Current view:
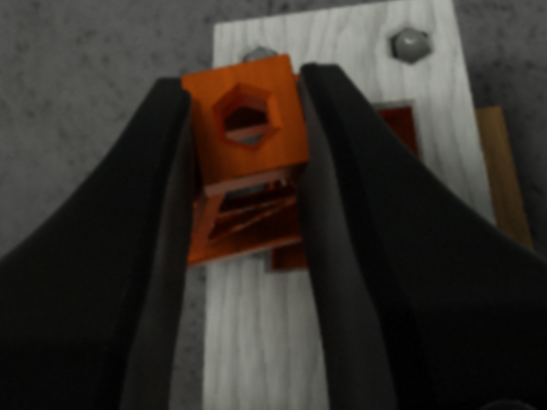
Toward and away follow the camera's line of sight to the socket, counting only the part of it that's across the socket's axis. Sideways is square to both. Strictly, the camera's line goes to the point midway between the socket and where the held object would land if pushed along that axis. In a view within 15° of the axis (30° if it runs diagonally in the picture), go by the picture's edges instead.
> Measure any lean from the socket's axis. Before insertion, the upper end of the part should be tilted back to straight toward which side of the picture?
Left
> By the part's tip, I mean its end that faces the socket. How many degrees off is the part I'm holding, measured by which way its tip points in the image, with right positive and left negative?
-8°
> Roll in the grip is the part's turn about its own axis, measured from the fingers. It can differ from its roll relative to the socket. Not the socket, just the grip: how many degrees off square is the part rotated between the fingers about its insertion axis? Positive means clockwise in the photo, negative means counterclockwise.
-11°
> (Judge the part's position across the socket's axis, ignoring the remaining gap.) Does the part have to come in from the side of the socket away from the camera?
Yes
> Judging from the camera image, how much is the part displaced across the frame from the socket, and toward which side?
16.5 mm toward the left
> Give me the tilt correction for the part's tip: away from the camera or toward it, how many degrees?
Toward the camera, 16°
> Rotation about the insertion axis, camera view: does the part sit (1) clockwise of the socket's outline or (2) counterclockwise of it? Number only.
2
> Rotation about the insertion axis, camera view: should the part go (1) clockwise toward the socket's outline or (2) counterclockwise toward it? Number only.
1
